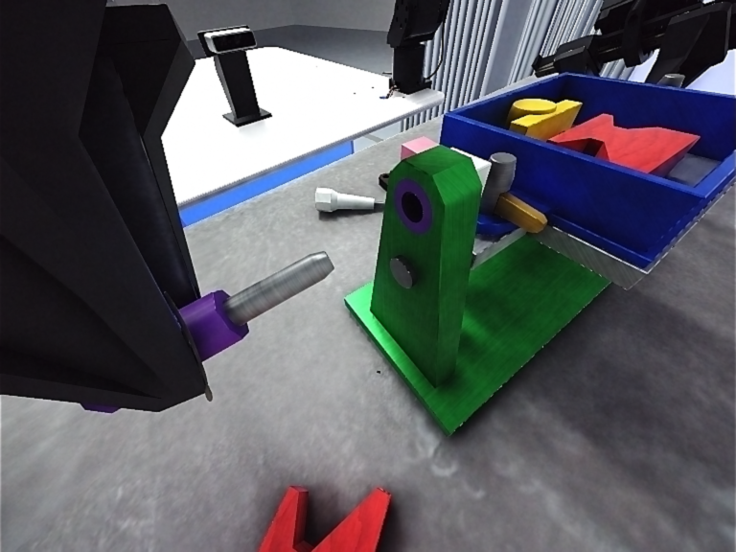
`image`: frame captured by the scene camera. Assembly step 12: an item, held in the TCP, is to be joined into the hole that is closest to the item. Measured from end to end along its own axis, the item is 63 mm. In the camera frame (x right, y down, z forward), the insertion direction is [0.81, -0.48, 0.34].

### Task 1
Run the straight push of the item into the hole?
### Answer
Not yet. Swing the item's tail end 11.1° nearer to the camera, pivoting on its leading end. Move the item 2.3 mm toward the top of the picture and 1.4 mm nearer to the camera. Then guide it straight in.
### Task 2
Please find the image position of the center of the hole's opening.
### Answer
(412, 207)
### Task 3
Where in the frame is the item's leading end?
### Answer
(329, 259)
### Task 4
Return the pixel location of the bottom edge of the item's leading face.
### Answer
(335, 269)
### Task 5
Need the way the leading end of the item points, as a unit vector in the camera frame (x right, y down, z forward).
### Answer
[0.86, -0.49, 0.15]
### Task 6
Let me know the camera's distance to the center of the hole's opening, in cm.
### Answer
8.3 cm
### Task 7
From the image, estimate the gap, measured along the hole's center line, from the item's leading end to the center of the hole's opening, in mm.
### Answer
31.1
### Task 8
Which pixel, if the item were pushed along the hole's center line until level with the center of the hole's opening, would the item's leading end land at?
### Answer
(412, 215)
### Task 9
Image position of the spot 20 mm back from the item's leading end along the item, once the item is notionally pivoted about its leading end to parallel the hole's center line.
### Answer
(261, 295)
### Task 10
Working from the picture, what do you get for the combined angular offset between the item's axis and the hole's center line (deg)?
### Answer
11.1
